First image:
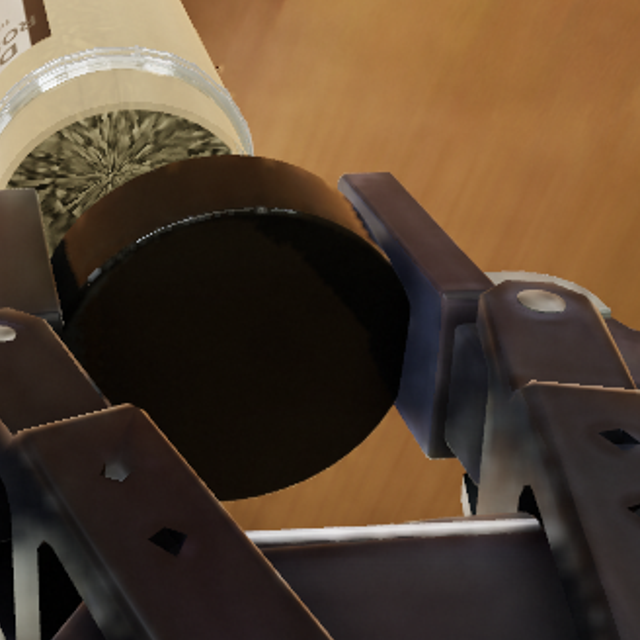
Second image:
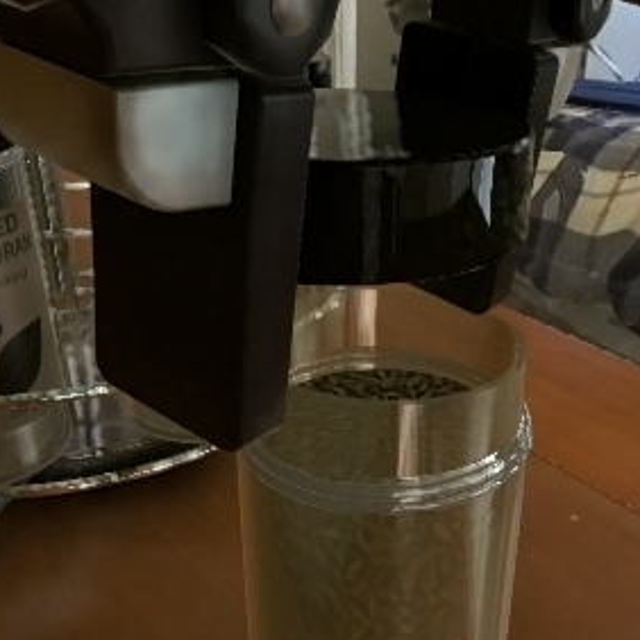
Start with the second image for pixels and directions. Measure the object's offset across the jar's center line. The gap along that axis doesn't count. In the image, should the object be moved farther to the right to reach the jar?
Yes

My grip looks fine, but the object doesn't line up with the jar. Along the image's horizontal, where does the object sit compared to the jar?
To the left of it.

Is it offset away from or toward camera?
Toward
